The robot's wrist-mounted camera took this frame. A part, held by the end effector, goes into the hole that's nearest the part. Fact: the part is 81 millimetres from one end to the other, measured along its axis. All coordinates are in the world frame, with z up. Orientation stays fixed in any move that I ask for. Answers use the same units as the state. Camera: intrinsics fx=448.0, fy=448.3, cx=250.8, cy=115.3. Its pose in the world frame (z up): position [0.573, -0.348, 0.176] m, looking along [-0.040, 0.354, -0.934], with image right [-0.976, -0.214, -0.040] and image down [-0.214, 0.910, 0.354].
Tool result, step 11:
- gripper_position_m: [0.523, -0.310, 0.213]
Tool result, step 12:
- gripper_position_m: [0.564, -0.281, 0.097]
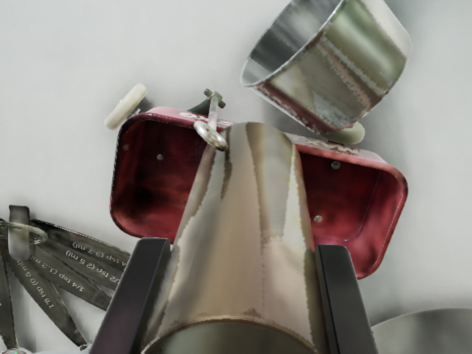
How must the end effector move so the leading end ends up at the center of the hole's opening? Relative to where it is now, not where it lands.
[-0.004, 0.014, -0.002]
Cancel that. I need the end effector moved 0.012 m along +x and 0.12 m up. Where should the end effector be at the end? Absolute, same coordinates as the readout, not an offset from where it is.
[0.576, -0.281, 0.217]
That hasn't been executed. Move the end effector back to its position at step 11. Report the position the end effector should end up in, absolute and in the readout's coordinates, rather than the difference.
[0.523, -0.310, 0.213]
